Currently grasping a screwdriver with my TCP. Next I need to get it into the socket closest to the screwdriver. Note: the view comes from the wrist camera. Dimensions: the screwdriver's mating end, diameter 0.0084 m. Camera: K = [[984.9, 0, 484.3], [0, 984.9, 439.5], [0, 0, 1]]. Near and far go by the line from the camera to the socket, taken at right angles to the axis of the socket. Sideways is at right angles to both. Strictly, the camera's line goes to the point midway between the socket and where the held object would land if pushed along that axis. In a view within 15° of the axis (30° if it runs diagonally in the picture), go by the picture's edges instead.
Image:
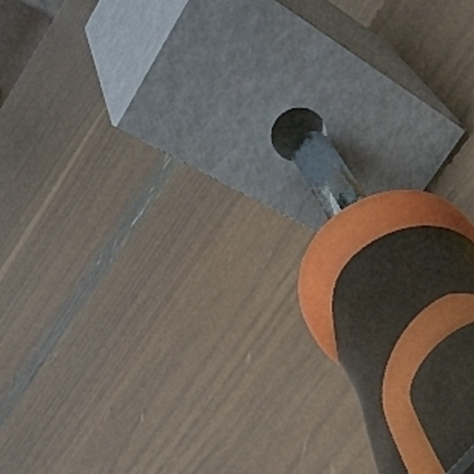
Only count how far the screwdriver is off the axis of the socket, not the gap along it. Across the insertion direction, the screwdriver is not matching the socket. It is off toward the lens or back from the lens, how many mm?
Back from the lens, 3.5 mm.
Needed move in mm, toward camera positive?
3.5 mm
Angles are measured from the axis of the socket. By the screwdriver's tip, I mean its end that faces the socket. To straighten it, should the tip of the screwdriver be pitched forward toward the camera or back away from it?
The tip should be pitched back away from the camera.
